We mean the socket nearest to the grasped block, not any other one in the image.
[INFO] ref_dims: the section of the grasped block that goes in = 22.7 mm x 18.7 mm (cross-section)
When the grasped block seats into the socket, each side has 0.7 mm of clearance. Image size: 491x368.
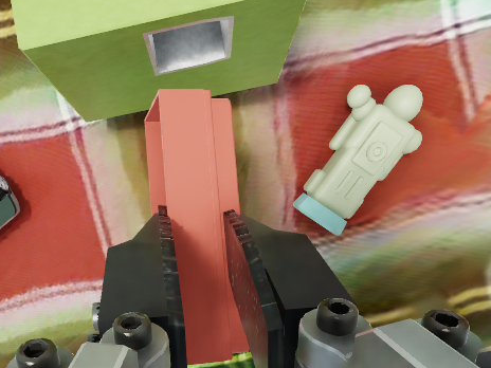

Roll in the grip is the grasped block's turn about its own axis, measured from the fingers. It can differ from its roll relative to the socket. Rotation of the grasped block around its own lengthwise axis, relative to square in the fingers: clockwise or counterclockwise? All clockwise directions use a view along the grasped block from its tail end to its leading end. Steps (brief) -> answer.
Across its leading end, its midline runs from [150, 105] to [218, 105]
Square in the fingers, that would run from [150, 108] to [219, 103]
So it's rolled about 11° clockwise
=> clockwise
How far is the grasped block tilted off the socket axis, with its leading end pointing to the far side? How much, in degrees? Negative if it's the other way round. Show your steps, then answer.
If it were straight, the grasped block would be seen about 72° from end-on
It's seen about 70° from end-on
Its tail end leans 72 - 70 = 2° to the near side, so its leading end points to the far side
=> +2
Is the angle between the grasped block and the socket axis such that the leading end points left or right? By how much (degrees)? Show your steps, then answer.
Leading end at [185, 105]
50 mm back along its center line: [199, 291]
If it were straight, that would be at [217, 288]
The difference has a component of 18.2 px left
At about 3.79 px/mm, that's 18.2 / 3.79 = 4.8 mm
Its tail end leans asin(4.8 / 50) = 6° that way, so its leading end points right
=> 6 deg right
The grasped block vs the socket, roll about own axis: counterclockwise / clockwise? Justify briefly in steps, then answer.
Across its leading end, its midline runs from [150, 105] to [218, 105]
Matched to the socket, that would run from [150, 109] to [219, 101]
So it's rolled about 17° clockwise
=> clockwise
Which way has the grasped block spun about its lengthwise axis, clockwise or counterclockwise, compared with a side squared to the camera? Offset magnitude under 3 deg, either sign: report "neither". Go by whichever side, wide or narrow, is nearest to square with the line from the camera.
clockwise
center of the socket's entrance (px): [190, 47]
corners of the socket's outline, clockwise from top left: [148, 35], [229, 17], [226, 58], [158, 73]
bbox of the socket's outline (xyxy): [148, 17, 229, 73]
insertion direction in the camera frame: [-0.17, -0.98, 0.04]
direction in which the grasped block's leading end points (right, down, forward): [-0.07, -1.00, 0.06]
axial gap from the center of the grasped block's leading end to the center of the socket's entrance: 15.3 mm
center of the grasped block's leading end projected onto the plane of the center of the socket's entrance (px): [175, 50]
